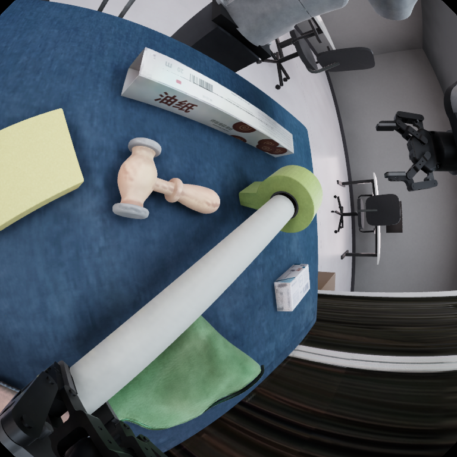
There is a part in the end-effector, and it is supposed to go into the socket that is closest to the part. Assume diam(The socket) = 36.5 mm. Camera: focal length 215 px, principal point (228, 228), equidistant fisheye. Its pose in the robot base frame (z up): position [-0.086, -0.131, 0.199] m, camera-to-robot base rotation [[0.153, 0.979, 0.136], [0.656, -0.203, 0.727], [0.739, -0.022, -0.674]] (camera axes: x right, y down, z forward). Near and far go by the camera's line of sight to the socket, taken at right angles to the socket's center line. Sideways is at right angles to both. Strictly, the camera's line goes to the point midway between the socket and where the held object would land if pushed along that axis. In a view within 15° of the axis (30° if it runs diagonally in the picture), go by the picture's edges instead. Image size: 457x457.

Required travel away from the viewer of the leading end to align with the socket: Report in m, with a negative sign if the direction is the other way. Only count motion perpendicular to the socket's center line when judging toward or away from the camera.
-0.0009
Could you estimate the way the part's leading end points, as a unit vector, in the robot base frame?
[-0.32, 0.95, 0.06]
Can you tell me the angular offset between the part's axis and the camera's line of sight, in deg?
38.3°
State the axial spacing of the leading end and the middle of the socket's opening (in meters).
0.0046 m
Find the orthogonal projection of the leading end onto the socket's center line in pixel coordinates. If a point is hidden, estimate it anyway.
(282, 207)
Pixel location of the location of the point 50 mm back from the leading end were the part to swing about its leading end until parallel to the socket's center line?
(264, 226)
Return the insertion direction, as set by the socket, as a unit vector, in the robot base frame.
[-0.32, 0.95, 0.00]
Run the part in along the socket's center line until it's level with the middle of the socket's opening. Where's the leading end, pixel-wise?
(283, 206)
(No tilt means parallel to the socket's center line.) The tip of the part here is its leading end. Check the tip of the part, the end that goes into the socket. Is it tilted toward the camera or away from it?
Toward the camera
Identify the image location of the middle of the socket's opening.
(283, 205)
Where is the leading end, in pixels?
(281, 207)
